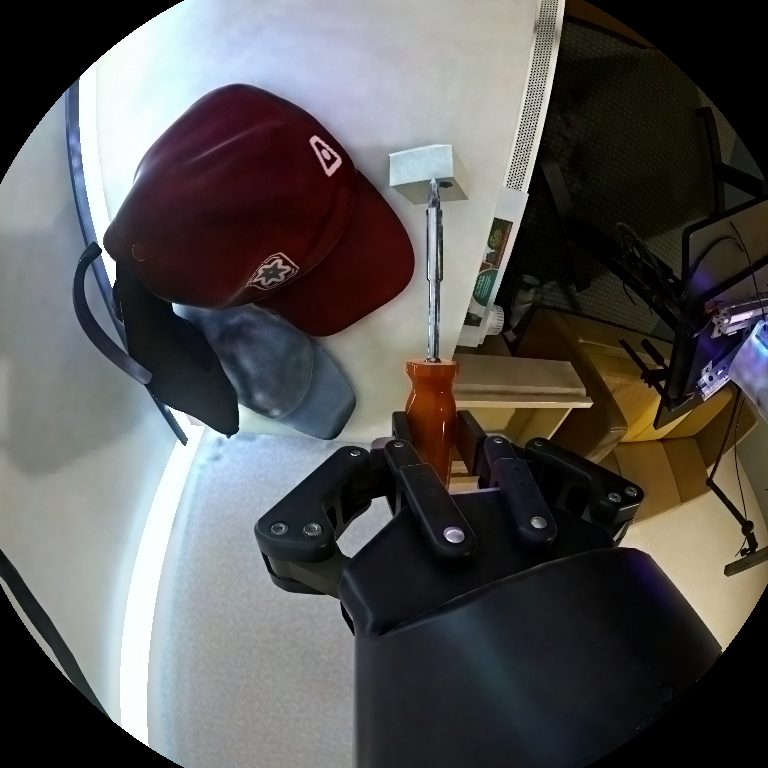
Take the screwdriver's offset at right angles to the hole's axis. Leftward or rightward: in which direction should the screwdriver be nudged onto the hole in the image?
Rightward
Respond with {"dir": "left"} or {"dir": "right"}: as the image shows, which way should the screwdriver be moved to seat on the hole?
{"dir": "right"}
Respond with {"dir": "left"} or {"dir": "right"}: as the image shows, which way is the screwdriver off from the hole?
{"dir": "left"}
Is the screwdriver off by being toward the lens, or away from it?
Toward the lens, 16.6 mm.
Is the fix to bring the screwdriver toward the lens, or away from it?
Away from the lens, 16.6 mm.
